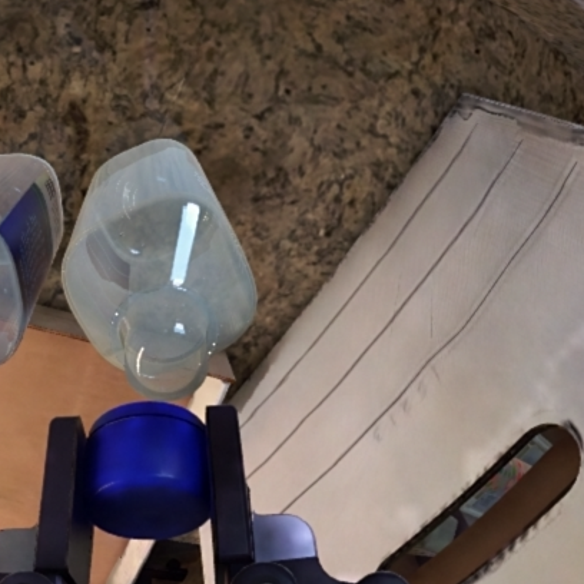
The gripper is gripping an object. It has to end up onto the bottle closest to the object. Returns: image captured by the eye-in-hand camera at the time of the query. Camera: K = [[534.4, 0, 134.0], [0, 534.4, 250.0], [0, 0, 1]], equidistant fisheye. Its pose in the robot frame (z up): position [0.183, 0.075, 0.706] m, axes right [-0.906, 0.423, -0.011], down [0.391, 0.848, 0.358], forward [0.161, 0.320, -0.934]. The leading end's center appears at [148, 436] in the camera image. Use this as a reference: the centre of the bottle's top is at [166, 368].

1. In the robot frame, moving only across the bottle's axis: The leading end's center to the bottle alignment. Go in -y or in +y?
-y
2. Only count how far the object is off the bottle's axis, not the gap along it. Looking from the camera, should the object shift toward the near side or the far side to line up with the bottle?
Near side
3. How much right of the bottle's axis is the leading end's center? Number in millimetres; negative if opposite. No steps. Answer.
-5.5
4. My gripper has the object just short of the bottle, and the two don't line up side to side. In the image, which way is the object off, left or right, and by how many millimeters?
Left, 5.5 mm
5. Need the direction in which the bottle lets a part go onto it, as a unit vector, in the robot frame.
[0.00, 0.00, -1.00]
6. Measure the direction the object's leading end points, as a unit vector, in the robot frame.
[-0.09, -0.20, -0.98]
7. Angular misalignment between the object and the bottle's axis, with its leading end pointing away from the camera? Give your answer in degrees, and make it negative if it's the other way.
-13
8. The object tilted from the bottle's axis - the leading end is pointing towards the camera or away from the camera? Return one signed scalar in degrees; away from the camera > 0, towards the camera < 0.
-13
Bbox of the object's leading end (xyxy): [89, 398, 208, 468]
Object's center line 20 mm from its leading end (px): [148, 508]
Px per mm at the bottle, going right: 3.7
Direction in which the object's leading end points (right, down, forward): [0.01, -0.55, 0.83]
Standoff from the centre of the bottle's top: 23.5 mm
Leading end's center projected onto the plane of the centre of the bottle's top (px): [147, 381]
